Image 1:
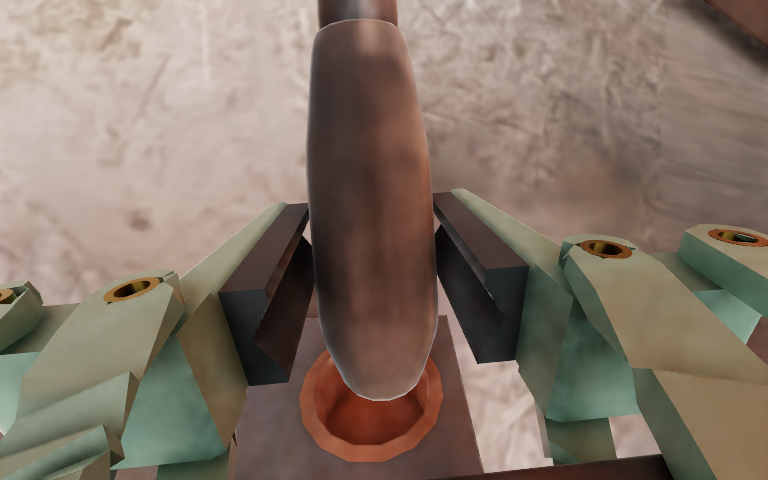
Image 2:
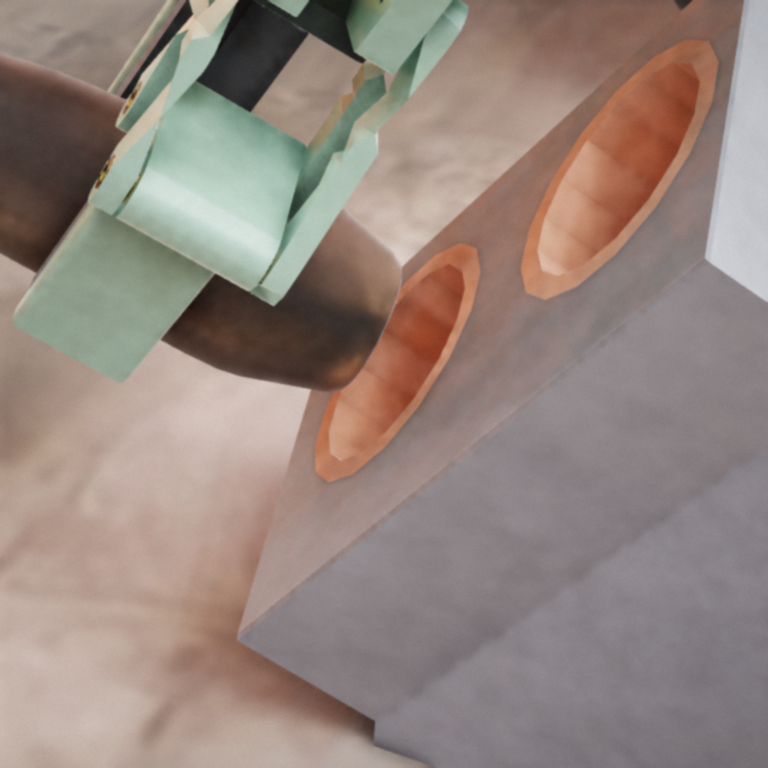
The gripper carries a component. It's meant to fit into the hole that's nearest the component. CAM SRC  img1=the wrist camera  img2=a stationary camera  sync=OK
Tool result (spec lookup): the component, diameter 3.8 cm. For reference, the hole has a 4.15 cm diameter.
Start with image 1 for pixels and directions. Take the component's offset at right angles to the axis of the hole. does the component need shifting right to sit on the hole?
no

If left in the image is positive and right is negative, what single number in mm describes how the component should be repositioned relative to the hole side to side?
+4.5 mm

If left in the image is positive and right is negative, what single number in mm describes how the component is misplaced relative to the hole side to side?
-4.5 mm

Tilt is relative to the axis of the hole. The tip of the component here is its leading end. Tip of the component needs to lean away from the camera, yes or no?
Yes

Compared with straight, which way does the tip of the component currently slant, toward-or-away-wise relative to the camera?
Toward the camera
